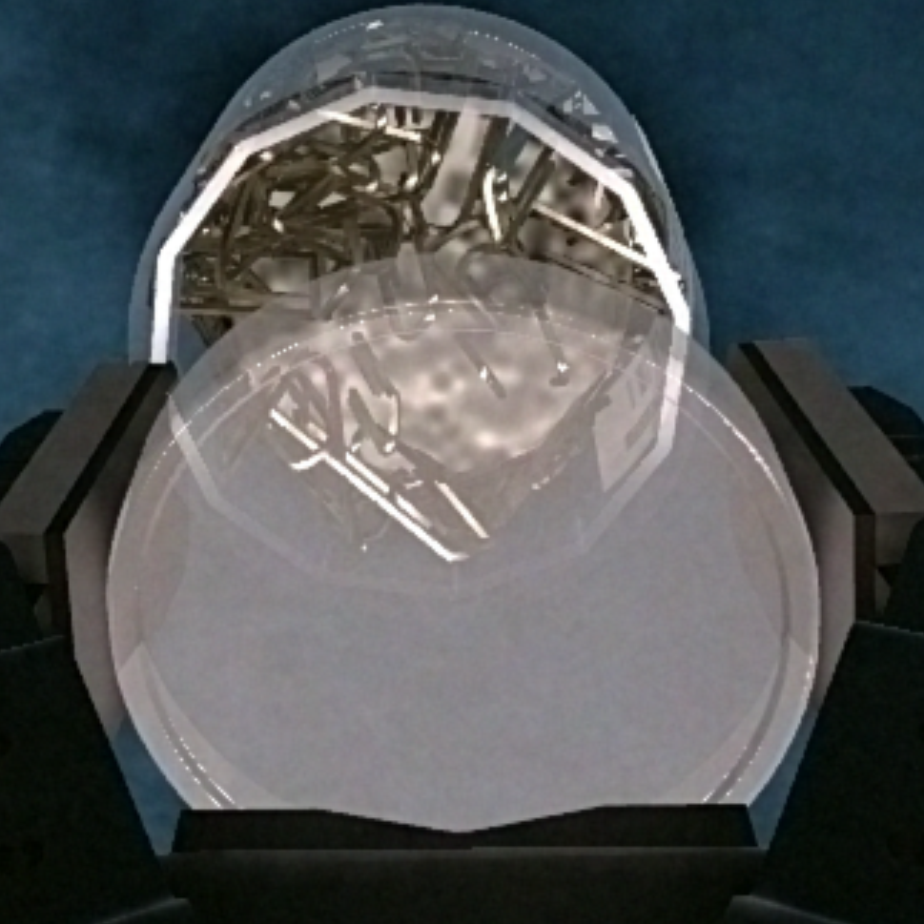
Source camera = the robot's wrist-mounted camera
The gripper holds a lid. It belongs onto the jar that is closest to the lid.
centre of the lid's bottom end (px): [457, 565]
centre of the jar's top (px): [414, 350]
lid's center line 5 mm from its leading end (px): [457, 600]
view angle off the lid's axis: 33 degrees
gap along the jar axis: 15 mm
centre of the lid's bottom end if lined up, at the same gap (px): [408, 420]
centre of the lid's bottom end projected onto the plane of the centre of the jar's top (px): [458, 482]

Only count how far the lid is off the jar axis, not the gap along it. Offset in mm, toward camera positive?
-13 mm

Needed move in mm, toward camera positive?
13 mm

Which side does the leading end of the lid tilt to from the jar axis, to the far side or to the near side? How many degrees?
near side, 3 degrees

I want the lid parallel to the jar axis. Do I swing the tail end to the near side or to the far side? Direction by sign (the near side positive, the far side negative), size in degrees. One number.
3
